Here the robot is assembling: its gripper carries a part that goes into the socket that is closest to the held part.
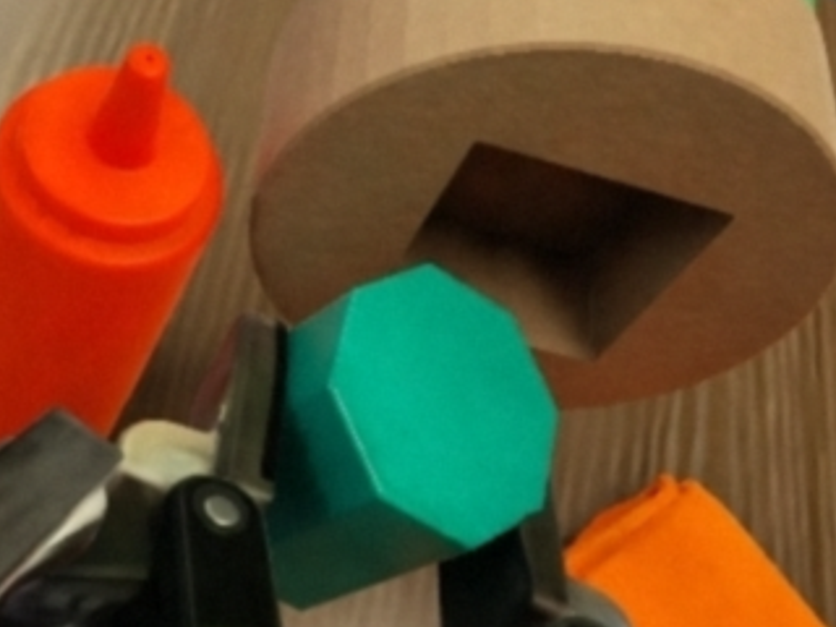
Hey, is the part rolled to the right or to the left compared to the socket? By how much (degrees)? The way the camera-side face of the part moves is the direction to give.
18° right
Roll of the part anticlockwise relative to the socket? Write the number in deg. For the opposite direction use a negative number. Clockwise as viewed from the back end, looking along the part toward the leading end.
-18
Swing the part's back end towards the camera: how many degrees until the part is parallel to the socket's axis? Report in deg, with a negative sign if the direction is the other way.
-1
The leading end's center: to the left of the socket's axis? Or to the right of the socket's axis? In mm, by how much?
23.3 mm left
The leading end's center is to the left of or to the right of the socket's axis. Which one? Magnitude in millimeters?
23.3 mm left
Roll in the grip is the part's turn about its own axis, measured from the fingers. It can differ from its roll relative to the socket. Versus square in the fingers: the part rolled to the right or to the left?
right
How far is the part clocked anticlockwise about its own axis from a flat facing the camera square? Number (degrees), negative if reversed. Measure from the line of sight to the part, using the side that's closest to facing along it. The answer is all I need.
-31
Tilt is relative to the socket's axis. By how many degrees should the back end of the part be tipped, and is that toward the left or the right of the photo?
7°, toward the right.
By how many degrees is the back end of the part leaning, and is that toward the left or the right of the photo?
7°, toward the left.
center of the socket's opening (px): x=541, y=264
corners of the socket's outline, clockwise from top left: x=475, y=139, x=736, y=215, x=593, y=362, x=369, y=306
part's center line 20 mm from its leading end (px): x=364, y=451
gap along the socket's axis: 15.7 mm
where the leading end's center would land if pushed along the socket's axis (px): x=393, y=256
